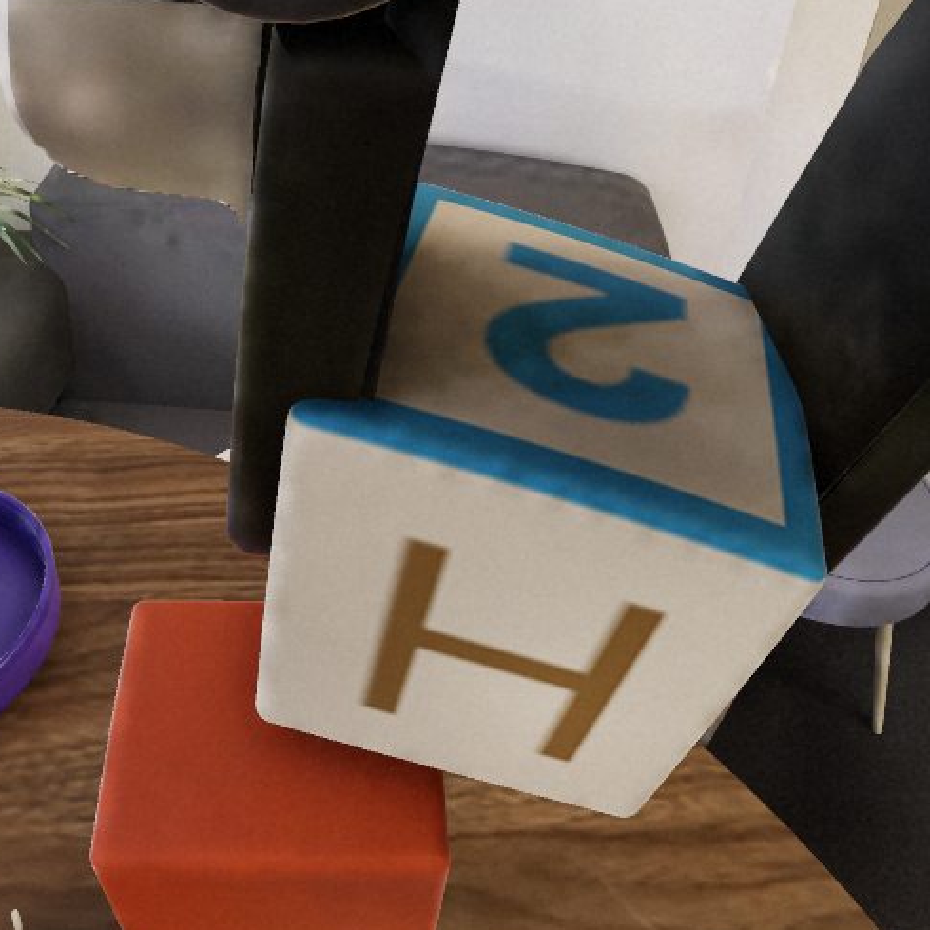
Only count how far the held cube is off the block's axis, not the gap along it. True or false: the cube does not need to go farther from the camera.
True

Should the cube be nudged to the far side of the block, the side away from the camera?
No

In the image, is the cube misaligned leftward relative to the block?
No

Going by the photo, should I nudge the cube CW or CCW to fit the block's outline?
Nudge it 13° CCW.

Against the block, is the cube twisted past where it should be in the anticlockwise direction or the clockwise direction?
clockwise

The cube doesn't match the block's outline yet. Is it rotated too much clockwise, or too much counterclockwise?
It's rotated too much clockwise.

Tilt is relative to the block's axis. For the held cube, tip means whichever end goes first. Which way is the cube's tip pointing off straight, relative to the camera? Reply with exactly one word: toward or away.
away

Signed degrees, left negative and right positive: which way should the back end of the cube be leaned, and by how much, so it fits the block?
-7°

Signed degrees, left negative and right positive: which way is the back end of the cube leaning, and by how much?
+7°

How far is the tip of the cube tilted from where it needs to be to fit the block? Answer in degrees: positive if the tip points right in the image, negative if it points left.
-7°

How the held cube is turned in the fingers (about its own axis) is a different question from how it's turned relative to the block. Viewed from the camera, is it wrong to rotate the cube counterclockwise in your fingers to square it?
No

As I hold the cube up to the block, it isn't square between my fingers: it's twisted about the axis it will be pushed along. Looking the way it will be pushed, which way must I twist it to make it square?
Counterclockwise
